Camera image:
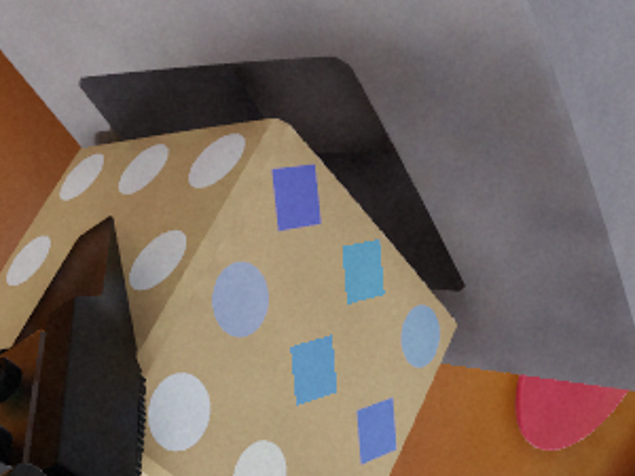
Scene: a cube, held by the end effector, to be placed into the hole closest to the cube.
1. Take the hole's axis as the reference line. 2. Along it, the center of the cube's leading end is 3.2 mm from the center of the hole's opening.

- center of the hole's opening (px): (272, 182)
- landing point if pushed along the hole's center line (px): (275, 213)
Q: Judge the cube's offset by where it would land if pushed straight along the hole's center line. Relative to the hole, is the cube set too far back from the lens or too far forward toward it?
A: Too far back from the lens, 8.6 mm.
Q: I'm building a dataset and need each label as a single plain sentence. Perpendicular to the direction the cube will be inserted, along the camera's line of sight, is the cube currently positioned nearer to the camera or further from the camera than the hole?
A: It is positioned further from the camera.
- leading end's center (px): (268, 227)
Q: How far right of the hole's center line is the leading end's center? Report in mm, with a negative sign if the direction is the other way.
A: 2.9
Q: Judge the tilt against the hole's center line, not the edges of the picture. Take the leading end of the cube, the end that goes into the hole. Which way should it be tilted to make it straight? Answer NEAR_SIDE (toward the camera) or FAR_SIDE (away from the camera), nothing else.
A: FAR_SIDE
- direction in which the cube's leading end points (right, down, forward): [0.45, -0.84, 0.30]
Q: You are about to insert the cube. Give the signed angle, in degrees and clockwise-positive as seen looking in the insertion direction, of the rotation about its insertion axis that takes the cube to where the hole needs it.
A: +10°
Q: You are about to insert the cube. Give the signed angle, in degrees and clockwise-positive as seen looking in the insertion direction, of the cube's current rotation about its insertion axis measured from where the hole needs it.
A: -10°
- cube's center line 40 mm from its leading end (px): (158, 426)
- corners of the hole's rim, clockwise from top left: (72, 78), (344, 55), (468, 292), (223, 270)
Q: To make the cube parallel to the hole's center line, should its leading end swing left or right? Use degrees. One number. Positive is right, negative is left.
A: -1
